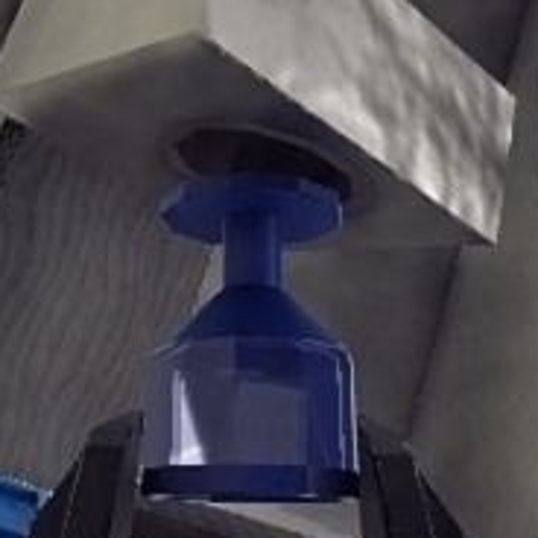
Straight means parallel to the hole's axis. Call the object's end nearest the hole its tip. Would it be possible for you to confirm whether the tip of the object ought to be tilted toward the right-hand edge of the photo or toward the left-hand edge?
It ought to be tilted toward the right-hand edge.
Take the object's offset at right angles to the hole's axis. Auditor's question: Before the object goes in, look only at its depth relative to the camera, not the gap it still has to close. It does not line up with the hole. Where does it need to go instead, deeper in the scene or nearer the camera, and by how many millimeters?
Nearer the camera, 3.5 mm
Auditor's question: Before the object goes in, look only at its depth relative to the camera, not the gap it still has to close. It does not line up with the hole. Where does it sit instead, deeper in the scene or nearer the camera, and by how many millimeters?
Deeper in the scene, 3.5 mm
